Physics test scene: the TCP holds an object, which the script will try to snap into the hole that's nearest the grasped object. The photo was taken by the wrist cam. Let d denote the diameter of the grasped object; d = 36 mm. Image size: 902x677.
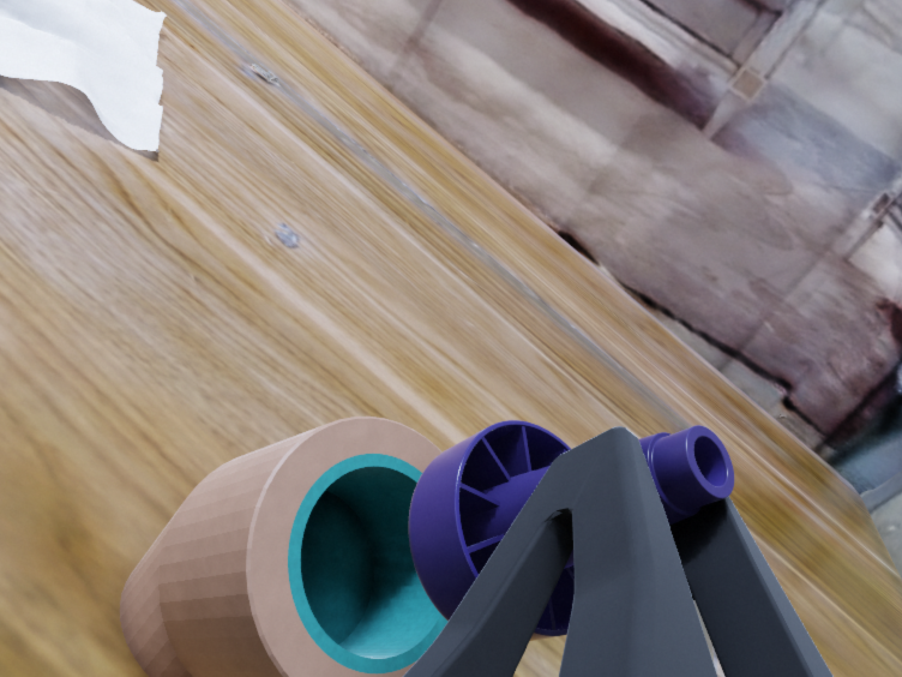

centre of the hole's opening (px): (381, 558)
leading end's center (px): (481, 542)
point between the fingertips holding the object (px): (638, 471)
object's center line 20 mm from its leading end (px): (559, 515)
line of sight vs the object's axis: 42°
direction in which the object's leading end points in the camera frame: [-0.62, 0.41, 0.67]
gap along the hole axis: 31.6 mm
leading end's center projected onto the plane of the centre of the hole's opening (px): (379, 557)
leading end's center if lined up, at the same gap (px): (484, 544)

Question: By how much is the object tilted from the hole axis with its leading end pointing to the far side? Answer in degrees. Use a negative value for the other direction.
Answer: 1

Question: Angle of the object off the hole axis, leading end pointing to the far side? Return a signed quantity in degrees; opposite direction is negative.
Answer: 1

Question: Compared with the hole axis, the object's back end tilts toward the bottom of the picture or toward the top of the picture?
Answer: up

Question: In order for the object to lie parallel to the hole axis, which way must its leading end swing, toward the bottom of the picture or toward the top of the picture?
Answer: up
